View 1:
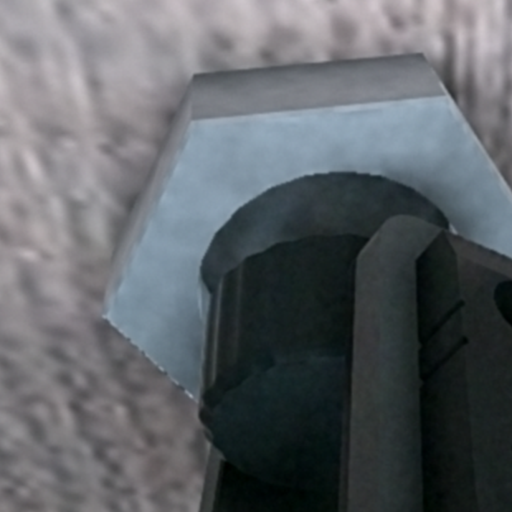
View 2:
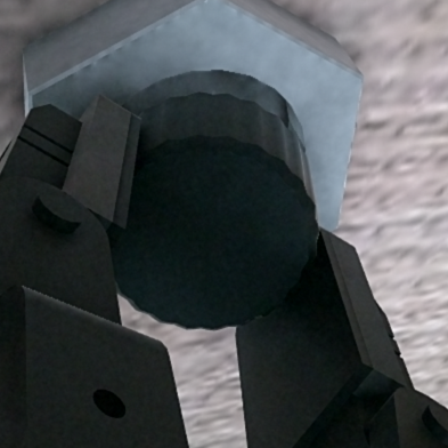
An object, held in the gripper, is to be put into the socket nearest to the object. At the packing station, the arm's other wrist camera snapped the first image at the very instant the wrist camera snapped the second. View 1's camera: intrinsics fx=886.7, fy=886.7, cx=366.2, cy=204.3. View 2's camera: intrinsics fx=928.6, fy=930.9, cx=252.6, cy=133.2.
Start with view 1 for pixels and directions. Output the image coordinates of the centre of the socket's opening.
(334, 289)

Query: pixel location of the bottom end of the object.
(336, 321)

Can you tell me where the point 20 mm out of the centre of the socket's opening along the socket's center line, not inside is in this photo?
(355, 397)

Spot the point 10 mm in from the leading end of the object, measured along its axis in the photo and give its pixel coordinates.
(337, 391)

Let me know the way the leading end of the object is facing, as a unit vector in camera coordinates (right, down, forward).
[-0.04, -0.70, 0.71]

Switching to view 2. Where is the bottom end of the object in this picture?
(207, 189)

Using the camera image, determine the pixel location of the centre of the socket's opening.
(199, 168)

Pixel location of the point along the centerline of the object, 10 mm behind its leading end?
(206, 223)

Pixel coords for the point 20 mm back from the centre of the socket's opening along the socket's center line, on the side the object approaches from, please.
(229, 249)

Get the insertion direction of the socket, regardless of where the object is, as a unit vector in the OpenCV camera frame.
[-0.26, -0.52, 0.81]

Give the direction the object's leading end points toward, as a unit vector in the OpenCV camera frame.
[-0.04, -0.42, 0.91]

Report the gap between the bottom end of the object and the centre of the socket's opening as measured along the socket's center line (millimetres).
6.3 mm

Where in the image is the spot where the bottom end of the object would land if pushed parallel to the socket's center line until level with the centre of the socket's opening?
(198, 166)

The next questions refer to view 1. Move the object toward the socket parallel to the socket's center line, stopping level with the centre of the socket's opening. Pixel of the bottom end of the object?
(330, 291)

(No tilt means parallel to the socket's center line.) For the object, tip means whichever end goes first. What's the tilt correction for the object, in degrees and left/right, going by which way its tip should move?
8° left

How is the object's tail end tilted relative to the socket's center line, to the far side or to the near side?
far side

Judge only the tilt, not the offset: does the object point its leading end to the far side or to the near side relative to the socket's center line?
near side

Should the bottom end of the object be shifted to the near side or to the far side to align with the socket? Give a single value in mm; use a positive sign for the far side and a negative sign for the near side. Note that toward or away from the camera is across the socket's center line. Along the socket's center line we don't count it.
-0.1

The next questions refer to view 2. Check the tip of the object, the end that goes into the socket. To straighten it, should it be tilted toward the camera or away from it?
Toward the camera
